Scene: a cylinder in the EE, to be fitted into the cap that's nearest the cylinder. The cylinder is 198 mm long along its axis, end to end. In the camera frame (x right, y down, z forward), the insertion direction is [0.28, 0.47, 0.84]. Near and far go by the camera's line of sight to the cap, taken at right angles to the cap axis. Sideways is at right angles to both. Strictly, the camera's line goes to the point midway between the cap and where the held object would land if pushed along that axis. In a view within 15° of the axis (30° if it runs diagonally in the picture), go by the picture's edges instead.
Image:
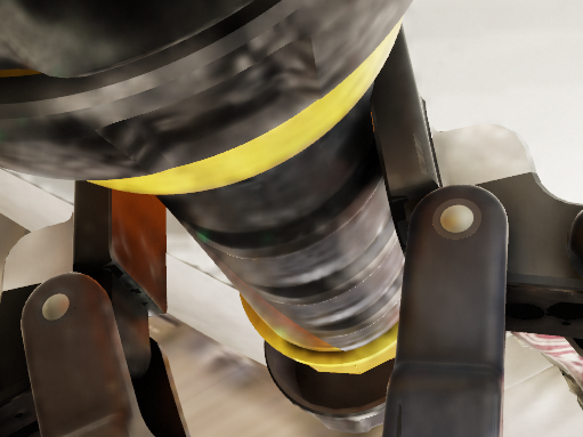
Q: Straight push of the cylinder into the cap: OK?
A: No. Tilt the cylinder's rear end 11° away from the camera, pivoting on its leading end. Shift the cylinder 5.1 mm left and 2.1 mm towards the camera. Then slide it straight in.
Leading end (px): (345, 296)
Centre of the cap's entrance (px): (344, 334)
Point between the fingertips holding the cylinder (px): (249, 67)
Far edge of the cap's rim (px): (316, 274)
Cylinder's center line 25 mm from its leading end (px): (331, 269)
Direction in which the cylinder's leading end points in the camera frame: [0.23, 0.30, 0.93]
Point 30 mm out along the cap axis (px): (322, 290)
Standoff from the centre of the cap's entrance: 18.2 mm
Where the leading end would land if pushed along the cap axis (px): (357, 322)
